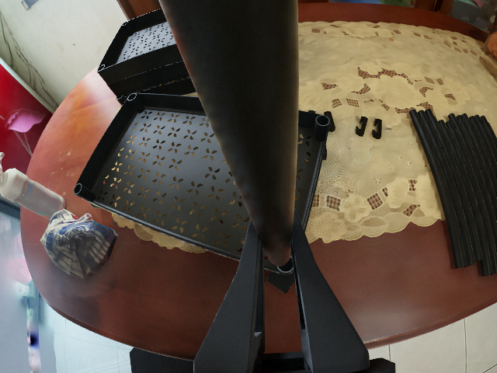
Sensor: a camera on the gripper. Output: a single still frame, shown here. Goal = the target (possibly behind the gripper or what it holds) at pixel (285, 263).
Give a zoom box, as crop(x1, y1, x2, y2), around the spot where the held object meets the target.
crop(220, 210, 320, 310)
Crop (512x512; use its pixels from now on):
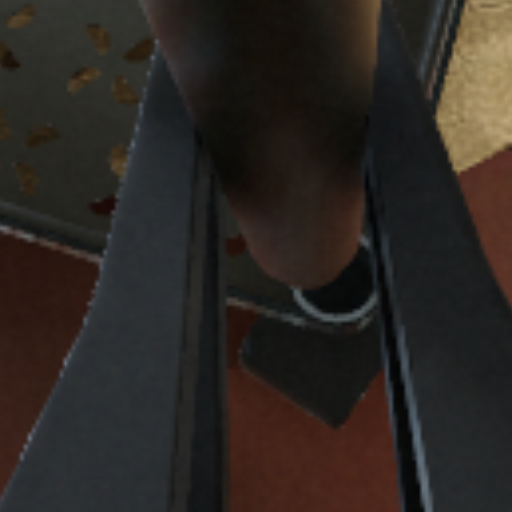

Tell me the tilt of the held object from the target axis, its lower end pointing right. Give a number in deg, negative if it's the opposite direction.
-1

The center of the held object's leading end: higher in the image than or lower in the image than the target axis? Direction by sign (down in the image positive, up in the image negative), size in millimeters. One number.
-0.9

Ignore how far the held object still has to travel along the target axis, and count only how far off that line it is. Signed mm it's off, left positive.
4.5 mm

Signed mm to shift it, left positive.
-4.5 mm

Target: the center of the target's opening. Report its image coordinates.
(337, 275)

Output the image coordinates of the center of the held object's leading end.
(306, 247)

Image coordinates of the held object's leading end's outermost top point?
(305, 206)

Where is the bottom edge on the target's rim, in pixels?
(339, 313)

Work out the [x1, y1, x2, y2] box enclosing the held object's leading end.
[264, 206, 349, 289]

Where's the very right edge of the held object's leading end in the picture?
(349, 245)

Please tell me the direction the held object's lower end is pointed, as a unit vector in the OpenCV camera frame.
[0.14, 0.42, 0.89]

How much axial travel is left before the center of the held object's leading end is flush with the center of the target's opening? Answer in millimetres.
Hard to tell from nearly end-on: roughly 23 to 47 mm. A side view would help.

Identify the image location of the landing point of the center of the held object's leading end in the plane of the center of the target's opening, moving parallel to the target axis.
(312, 271)
